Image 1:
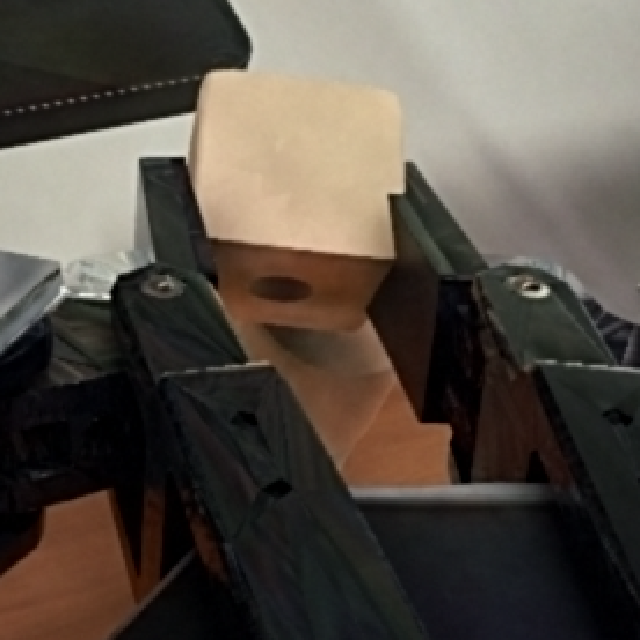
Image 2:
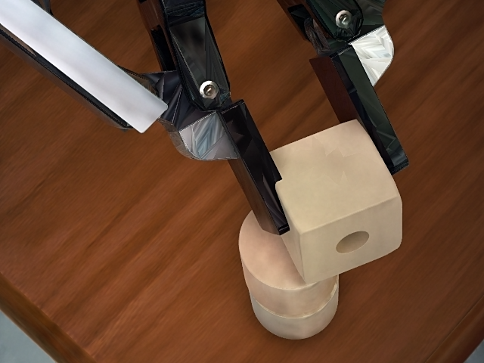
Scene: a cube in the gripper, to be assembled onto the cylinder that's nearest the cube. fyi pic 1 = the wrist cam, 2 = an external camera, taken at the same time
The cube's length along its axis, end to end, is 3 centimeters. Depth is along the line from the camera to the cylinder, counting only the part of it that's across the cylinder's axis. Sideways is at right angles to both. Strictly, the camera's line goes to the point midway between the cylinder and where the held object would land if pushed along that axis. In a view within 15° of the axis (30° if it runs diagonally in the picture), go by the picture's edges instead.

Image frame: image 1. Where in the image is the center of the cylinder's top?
(337, 296)
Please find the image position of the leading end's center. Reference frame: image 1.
(269, 243)
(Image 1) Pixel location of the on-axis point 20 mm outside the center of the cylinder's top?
(368, 223)
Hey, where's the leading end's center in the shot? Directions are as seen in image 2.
(334, 230)
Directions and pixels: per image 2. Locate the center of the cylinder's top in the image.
(288, 241)
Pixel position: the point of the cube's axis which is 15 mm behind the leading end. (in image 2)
(332, 202)
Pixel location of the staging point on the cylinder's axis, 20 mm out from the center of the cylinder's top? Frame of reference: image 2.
(287, 220)
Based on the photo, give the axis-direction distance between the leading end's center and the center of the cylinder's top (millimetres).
6.5
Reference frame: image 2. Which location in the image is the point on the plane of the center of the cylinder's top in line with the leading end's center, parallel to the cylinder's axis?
(334, 236)
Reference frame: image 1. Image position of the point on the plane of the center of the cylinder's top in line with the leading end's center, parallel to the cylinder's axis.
(261, 266)
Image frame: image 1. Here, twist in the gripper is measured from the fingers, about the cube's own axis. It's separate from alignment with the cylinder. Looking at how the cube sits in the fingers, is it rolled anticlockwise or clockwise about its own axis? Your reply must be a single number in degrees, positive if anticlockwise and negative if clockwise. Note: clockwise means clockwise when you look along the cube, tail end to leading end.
-8
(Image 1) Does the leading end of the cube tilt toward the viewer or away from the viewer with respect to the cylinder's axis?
Away
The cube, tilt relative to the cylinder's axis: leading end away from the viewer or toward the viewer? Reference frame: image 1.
Away
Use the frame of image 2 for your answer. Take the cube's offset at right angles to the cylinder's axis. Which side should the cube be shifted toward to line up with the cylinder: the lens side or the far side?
the lens side
